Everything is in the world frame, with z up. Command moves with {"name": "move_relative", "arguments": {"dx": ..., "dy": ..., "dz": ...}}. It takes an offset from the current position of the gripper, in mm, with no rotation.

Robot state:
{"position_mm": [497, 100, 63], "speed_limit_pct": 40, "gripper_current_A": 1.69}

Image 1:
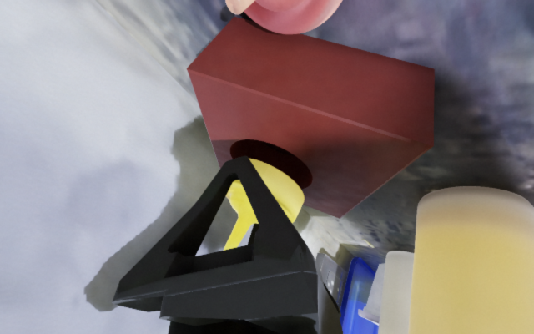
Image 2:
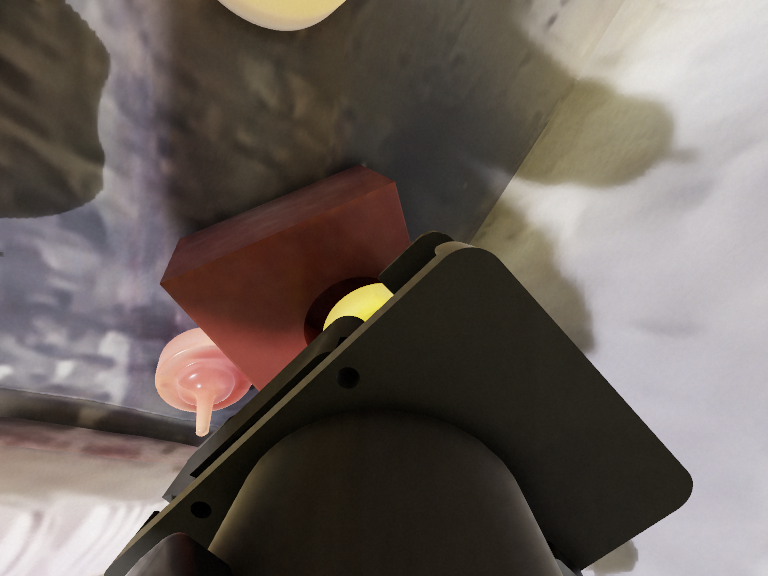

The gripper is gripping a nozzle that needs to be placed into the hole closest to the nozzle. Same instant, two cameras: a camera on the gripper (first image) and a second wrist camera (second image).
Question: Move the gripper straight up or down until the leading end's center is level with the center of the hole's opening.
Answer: {"name": "move_relative", "arguments": {"dx": 0, "dy": 0, "dz": -9}}
